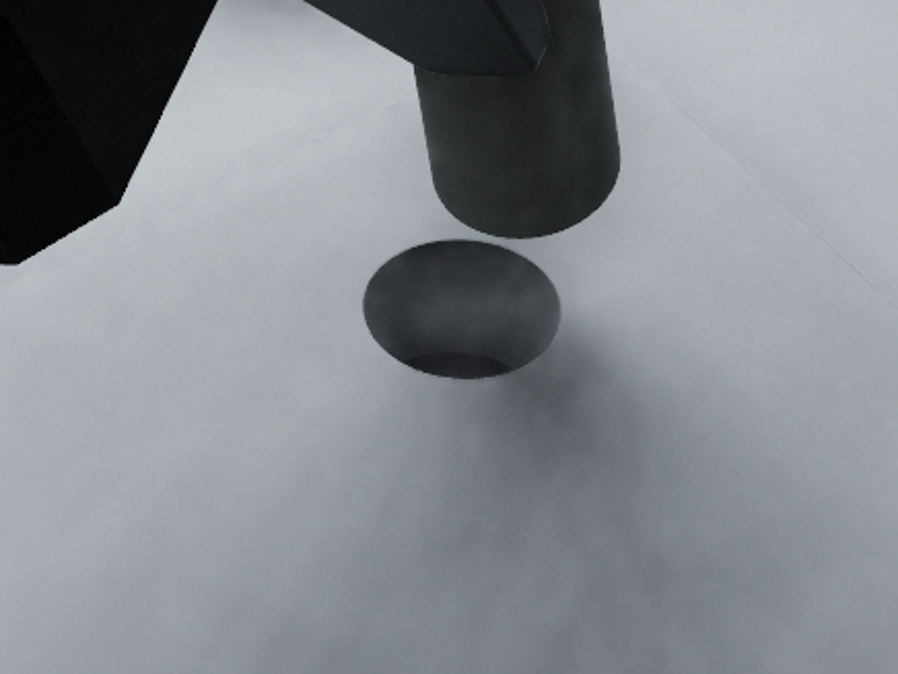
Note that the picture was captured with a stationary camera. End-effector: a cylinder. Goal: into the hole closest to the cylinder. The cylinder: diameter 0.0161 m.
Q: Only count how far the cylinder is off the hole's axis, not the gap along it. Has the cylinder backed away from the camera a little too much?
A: Yes
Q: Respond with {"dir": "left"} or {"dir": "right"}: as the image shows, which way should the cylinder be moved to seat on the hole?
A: {"dir": "left"}
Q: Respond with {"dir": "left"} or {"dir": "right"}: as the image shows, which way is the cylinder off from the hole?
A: {"dir": "right"}
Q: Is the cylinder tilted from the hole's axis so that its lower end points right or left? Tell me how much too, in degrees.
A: right, 8°
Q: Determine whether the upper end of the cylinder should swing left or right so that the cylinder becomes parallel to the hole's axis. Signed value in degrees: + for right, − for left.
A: 8
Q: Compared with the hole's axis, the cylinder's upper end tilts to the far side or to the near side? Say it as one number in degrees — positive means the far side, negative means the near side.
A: -9
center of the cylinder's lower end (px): (526,167)
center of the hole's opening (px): (462,307)
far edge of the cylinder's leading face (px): (529,93)
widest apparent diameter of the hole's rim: 197 px
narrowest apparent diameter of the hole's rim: 136 px
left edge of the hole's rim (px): (363,301)
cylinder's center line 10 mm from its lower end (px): (515,93)
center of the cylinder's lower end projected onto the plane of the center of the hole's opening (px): (519,270)
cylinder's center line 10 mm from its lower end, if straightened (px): (532,80)
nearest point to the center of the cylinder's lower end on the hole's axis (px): (468,204)
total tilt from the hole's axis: 12°
